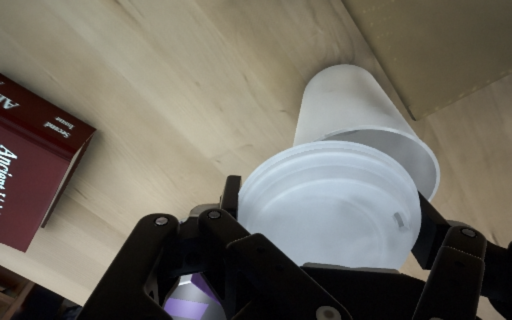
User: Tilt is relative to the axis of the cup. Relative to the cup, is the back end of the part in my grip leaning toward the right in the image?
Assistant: Yes
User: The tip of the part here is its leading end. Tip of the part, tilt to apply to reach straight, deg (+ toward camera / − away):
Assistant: 9°
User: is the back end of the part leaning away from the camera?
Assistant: no
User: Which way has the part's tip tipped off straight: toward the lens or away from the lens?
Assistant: Away from the lens, by 9°.
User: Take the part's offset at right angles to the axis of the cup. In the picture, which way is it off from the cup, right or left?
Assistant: left
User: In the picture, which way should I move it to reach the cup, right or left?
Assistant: right
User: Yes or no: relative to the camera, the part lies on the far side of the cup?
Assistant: No
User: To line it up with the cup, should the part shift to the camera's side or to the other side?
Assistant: the other side
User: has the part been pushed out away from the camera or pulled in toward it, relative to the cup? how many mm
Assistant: pulled in toward the camera, 5.4 mm
